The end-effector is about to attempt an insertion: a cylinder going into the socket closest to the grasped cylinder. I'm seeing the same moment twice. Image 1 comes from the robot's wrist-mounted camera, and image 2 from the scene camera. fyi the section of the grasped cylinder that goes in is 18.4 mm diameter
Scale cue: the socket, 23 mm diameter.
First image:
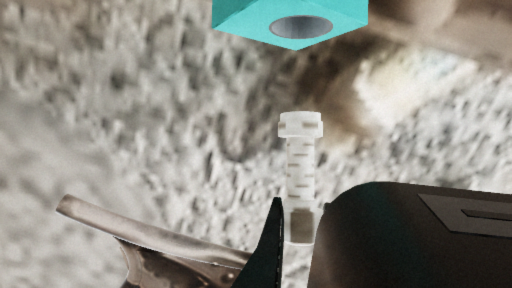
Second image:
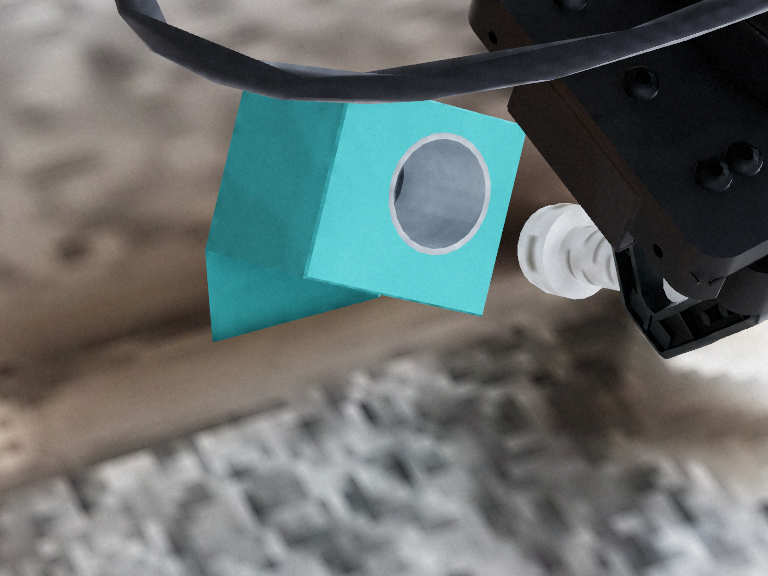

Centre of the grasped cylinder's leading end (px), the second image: [550, 246]
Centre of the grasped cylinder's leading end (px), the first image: [300, 113]
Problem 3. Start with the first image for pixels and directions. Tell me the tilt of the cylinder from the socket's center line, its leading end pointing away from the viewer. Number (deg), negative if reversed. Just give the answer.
+0.8
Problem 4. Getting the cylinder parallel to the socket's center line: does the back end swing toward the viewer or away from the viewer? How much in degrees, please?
0.8° away
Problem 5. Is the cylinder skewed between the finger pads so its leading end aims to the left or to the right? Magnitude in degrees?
4.7° left
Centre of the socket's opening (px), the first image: [300, 28]
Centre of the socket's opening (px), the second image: [440, 194]
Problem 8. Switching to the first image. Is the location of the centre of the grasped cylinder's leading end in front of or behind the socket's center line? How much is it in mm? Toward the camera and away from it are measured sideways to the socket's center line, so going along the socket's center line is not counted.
8 mm behind
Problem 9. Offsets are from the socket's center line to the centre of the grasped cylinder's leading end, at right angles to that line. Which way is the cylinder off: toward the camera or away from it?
Away from the camera, 8 mm.
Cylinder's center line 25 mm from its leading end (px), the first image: [300, 172]
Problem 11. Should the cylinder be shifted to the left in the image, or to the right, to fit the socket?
It should be shifted to the left.
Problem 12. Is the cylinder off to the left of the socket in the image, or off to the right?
It's off to the right.
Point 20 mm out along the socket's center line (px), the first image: [299, 77]
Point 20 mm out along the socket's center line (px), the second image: [495, 206]
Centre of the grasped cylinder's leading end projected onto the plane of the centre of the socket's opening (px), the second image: [456, 224]
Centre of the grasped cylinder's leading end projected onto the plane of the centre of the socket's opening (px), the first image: [301, 35]
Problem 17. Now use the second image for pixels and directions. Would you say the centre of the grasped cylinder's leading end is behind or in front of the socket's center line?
Behind
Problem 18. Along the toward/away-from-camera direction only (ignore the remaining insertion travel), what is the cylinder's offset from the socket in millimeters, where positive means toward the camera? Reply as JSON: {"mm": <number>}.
{"mm": -6}
